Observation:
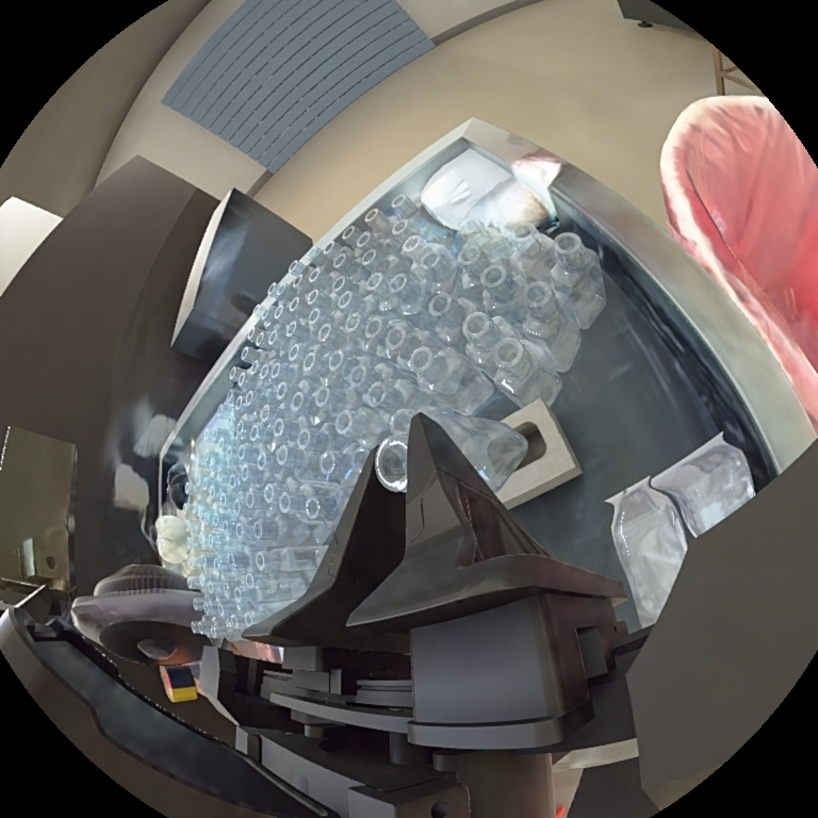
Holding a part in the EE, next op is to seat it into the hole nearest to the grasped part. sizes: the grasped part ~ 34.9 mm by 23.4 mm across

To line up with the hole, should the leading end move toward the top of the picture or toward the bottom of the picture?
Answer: Up
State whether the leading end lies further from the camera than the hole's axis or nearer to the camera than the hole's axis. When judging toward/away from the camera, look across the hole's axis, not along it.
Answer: Nearer
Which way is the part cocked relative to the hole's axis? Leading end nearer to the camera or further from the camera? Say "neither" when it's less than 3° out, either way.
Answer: neither
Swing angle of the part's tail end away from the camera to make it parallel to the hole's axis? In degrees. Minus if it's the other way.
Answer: 0
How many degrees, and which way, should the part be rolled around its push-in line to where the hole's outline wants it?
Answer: 26° clockwise.
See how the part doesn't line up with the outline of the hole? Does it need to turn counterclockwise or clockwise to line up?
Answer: clockwise
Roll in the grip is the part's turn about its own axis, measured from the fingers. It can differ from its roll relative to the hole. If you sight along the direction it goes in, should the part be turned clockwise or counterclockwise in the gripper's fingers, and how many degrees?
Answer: Clockwise, 23 degrees
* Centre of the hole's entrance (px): (516, 449)
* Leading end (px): (498, 458)
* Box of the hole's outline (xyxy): [486, 421, 546, 476]
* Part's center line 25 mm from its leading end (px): (477, 459)
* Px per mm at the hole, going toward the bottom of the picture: 1.7
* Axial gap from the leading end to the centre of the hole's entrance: 30.3 mm
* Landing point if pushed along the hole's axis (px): (515, 463)
